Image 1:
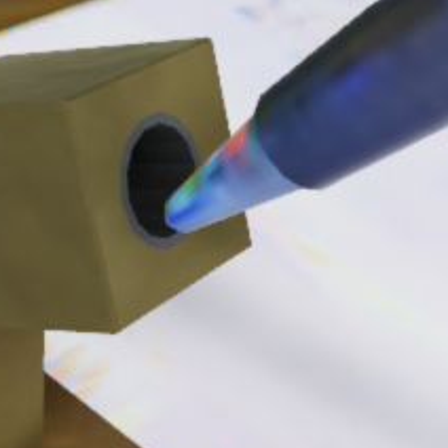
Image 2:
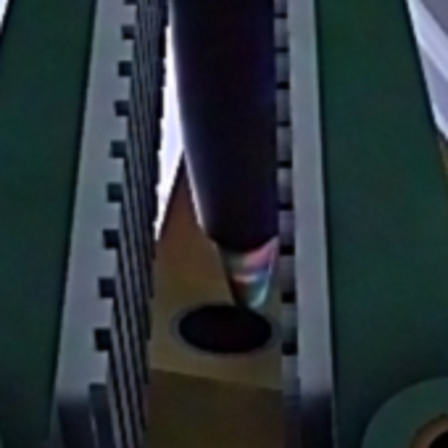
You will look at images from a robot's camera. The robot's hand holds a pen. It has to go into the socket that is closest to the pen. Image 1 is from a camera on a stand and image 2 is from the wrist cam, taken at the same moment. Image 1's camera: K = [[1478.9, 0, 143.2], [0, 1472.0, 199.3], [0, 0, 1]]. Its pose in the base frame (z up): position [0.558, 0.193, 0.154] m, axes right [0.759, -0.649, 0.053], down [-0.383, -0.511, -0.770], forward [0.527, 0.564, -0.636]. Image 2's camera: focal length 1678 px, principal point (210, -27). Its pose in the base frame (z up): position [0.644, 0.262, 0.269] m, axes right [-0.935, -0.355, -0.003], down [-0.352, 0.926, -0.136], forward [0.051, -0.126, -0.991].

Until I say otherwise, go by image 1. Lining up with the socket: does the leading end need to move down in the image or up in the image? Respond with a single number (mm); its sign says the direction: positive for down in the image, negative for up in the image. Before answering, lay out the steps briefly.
Leading end at (169, 222), socket at (162, 180)
Gap along the axis ≈ 1.4 mm
Pushed straight in, it lands at (157, 222)
Its miss has a component of 41.1 px down in the image
Scale that way ≈ 10.04 px/mm
Offset = 41.1 / 10.04 = 4.1 mm
Answer: -4.1

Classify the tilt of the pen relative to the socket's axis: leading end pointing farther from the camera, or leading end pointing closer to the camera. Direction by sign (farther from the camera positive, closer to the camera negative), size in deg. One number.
10

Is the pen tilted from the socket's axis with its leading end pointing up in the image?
no
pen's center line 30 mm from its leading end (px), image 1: (390, 77)
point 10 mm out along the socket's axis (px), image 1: (246, 179)
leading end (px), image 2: (249, 307)
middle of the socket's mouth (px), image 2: (225, 328)
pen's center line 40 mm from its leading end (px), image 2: (232, 87)
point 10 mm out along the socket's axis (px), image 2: (228, 254)
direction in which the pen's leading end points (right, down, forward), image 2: [0.06, 0.72, 0.69]
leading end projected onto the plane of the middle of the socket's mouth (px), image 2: (249, 317)
